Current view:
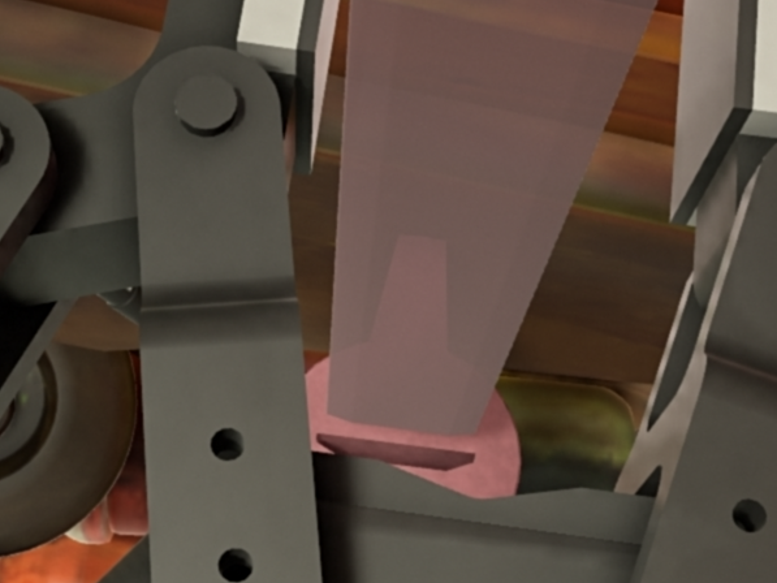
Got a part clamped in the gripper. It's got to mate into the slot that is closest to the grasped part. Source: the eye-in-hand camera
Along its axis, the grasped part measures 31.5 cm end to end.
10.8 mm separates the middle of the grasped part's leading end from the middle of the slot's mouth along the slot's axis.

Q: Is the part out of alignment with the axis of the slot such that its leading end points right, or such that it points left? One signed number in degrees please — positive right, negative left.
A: -1

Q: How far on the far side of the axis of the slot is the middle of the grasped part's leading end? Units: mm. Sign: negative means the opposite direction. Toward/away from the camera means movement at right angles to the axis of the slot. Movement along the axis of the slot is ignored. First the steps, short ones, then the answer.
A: Leading end at x=400, y=424, slot at x=394, y=453
Gap along the axis ≈ 10.8 mm
Pushed straight in, it lands at x=397, y=440
Its miss has a component of 13.4 px farther from the camera
Scale that way ≈ 3.92 px/mm
Offset = 13.4 / 3.92 = 3.4 mm
So: 3.4

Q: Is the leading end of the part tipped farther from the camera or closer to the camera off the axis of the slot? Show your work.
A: Leading end at x=400, y=424
50 mm back along its center line: x=415, y=359
If it were straight, that would be at x=414, y=337
The difference has a component of 21.1 px closer to the camera
At about 4.54 px/mm, that's 21.1 / 4.54 = 4.6 mm
Its back end leans asin(4.6 / 50) = 5° that way, so its leading end points farther from the camera
So: farther

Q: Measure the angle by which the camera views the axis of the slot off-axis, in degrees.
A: 20

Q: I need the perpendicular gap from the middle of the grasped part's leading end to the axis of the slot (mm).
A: 3.4
